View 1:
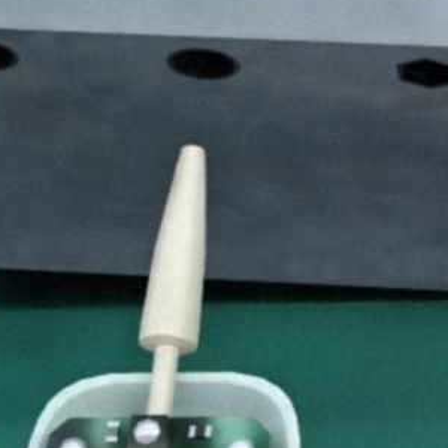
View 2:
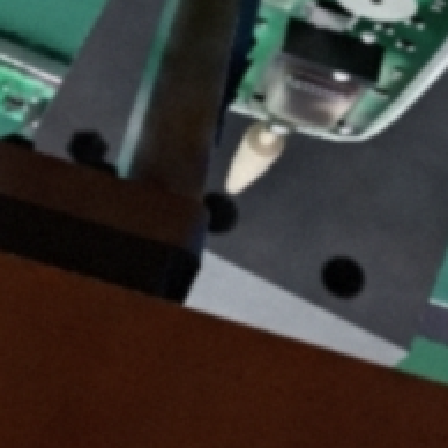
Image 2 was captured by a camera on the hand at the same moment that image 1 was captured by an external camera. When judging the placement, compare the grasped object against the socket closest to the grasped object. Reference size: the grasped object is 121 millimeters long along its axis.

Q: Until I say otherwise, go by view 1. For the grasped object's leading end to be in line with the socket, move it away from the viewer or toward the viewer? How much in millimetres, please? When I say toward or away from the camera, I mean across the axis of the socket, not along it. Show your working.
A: View 1: leading end at (193, 150), socket at (203, 64)
View 2: leading end at (233, 186), socket at (215, 213)
Let g be the gap along the axis, d the offset away from view 1's camera, and s the offset to the right in view 1
s ≈ 0.1 mm
In view 1 it looks 10.1 mm out along the axis: 0.9 g + 0.43 d = 10.1
In view 2 it looks 5.7 mm out along the axis: 0.38 g + 0.93 d + 0.05 s = 5.7
Solving: g = 10.3 mm, d = 1.9 mm
=> 1.9 mm toward
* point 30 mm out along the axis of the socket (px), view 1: (173, 299)
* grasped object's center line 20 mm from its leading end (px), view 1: (172, 308)
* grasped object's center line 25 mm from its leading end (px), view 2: (266, 138)
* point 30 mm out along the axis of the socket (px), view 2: (252, 157)
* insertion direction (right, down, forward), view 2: [-0.25, 0.45, 0.86]
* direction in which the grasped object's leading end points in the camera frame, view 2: [-0.25, 0.45, 0.86]
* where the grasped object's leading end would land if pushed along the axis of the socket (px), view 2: (220, 205)
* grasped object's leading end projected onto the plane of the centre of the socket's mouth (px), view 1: (203, 71)

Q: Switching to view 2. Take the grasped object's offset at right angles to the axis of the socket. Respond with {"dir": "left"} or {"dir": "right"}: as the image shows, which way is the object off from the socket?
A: {"dir": "right"}

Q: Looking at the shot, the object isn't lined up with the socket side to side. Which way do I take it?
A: Left
